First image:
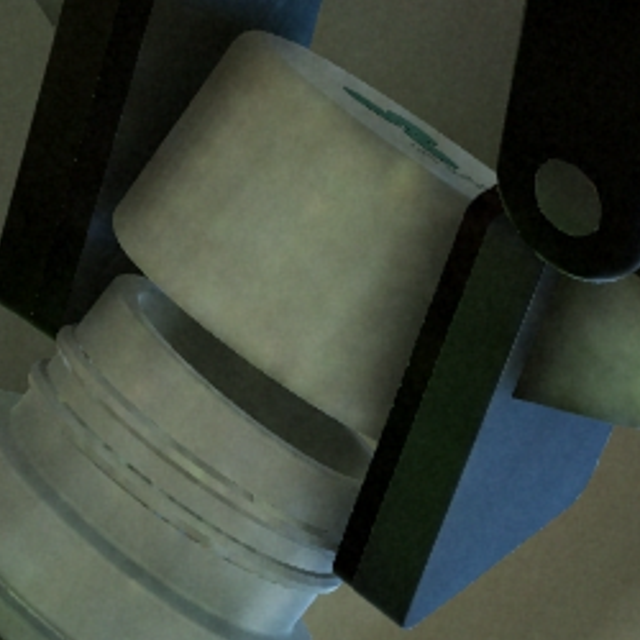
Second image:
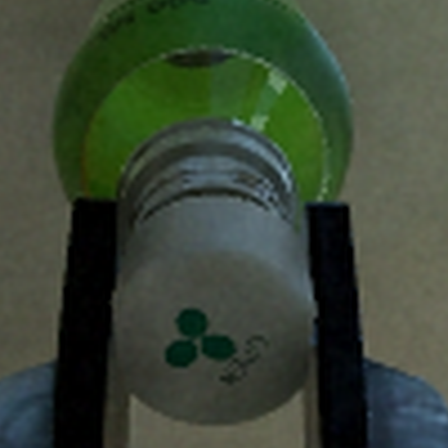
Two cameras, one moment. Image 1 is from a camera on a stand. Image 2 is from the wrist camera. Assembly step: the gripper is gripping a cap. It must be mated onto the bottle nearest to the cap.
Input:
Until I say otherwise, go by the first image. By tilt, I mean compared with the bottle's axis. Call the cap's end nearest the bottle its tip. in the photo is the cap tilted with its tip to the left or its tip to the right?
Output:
right
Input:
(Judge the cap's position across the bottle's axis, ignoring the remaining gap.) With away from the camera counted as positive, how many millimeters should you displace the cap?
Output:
2.3 mm
